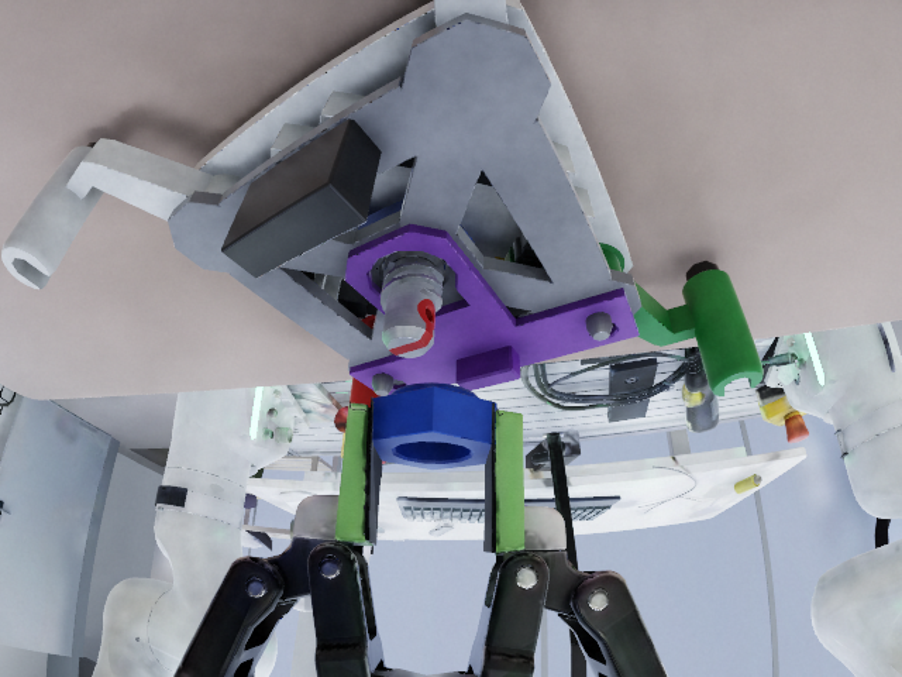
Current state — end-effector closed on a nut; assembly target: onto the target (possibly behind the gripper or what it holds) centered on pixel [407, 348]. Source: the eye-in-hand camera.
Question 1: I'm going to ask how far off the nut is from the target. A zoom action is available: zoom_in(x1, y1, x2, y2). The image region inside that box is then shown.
zoom_in(350, 330, 540, 520)
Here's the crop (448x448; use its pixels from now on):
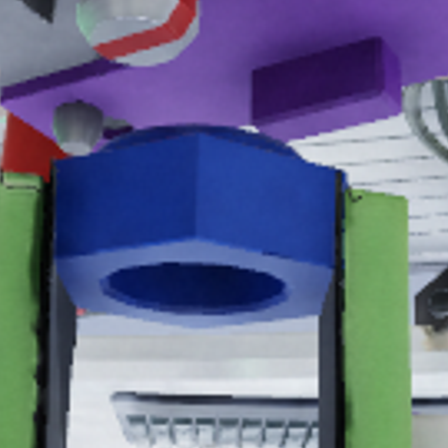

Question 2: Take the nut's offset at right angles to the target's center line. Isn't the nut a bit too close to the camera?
No

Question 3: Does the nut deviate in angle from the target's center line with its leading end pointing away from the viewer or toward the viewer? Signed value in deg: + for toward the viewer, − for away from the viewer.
3

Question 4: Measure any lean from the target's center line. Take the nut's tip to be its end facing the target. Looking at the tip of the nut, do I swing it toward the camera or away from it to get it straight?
Away
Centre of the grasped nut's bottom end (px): [200, 166]
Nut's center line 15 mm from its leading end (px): [195, 282]
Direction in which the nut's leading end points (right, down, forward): [0.02, -0.87, 0.50]
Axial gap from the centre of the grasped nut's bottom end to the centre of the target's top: 16 mm
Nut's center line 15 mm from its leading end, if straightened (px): [195, 281]
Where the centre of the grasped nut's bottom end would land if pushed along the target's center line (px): [204, 55]
